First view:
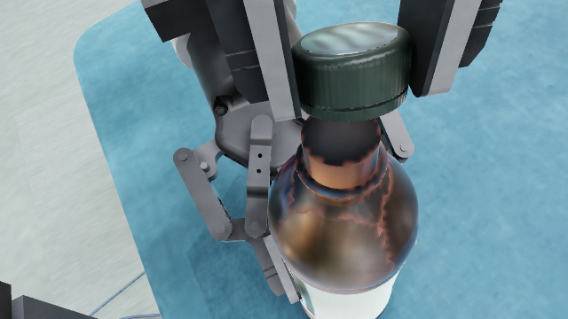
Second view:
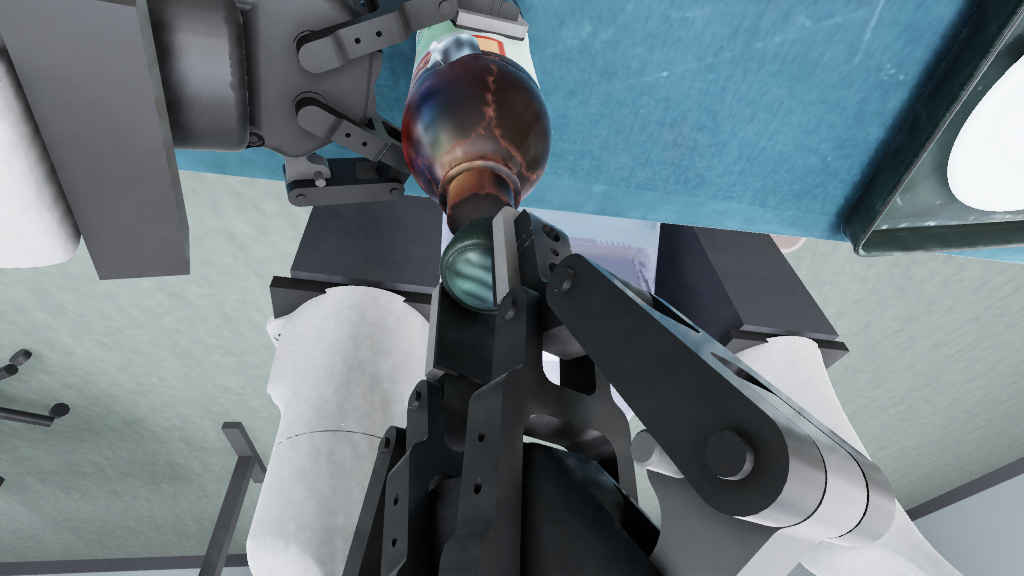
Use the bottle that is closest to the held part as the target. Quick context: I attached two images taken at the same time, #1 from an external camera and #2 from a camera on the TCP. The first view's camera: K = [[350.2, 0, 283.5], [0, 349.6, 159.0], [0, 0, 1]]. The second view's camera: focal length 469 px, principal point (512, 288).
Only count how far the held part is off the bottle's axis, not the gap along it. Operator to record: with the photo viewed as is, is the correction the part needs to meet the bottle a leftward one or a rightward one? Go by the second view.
Leftward

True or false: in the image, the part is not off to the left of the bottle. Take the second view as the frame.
True

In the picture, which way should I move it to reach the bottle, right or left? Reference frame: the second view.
left

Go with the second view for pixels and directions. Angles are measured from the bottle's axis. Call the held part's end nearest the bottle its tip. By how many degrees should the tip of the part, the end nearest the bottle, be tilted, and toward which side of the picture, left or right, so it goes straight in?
16° to the left

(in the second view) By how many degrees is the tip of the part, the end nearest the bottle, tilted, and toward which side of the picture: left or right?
16° to the right

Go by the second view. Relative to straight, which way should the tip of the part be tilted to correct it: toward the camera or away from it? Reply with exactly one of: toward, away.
toward

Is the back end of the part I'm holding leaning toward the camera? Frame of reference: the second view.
Yes.
